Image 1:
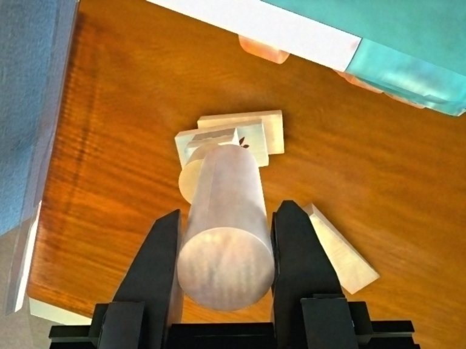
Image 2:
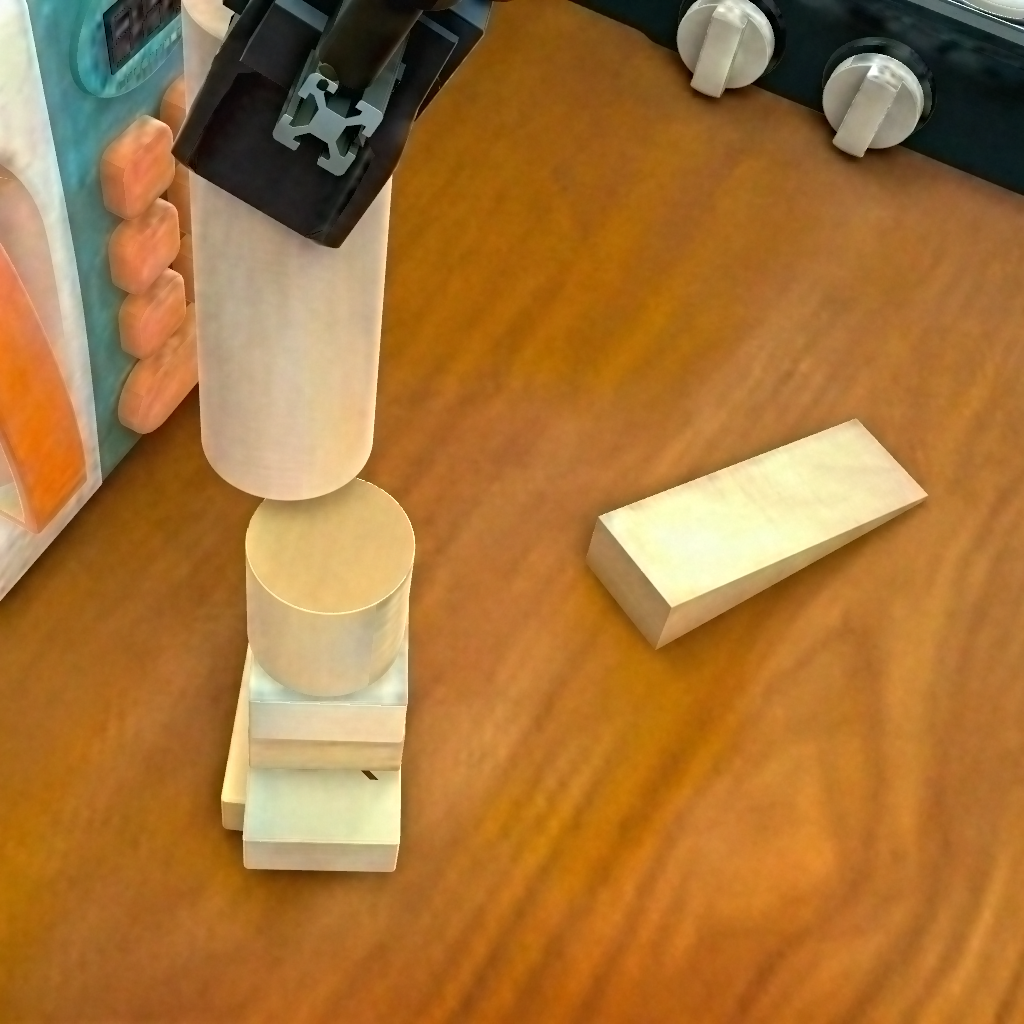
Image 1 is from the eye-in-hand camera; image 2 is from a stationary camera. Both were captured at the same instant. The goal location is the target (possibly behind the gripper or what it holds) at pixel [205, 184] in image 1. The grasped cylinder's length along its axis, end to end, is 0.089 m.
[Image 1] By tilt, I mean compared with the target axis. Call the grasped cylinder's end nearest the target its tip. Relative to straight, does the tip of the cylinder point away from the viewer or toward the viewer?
away

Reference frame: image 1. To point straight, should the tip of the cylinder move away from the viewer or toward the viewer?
toward

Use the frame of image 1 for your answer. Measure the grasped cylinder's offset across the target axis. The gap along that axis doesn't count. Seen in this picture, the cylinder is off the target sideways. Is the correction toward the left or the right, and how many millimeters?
Toward the left, 10.0 mm

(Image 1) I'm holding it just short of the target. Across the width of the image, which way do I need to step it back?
To the left.

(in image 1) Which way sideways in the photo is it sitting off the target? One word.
right

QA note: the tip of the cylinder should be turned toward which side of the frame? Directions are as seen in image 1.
Right

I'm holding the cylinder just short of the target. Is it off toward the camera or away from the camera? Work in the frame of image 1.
It's off toward the camera.

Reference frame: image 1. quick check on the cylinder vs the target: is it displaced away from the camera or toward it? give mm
toward the camera, 15.2 mm
